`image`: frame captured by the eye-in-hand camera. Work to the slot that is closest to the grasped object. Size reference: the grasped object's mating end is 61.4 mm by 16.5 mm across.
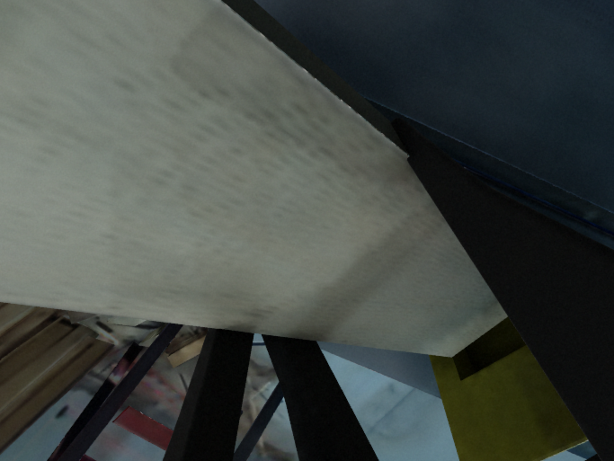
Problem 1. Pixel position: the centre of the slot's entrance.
(507, 325)
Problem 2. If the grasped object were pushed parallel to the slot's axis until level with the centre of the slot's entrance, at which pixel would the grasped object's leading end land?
(497, 303)
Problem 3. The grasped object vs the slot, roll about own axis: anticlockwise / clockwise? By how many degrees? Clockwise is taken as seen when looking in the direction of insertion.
5° anticlockwise
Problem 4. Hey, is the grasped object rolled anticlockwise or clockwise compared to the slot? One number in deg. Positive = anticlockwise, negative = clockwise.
5
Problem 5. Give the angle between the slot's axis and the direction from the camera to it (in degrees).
21
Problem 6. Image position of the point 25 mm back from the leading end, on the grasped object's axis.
(468, 290)
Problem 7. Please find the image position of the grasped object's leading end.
(493, 301)
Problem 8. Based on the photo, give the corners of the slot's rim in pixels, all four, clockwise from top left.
(444, 335), (553, 269), (585, 312), (460, 381)
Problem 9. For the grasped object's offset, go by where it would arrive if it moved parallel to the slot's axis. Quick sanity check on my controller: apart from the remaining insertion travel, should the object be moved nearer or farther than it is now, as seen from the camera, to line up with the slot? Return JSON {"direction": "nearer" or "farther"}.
{"direction": "nearer"}
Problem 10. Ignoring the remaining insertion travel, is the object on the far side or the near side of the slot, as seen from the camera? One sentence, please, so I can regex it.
It is on the far side.
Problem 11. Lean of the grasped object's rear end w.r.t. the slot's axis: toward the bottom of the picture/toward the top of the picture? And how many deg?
1° down
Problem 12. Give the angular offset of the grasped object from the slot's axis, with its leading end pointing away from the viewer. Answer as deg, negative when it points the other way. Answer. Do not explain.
1
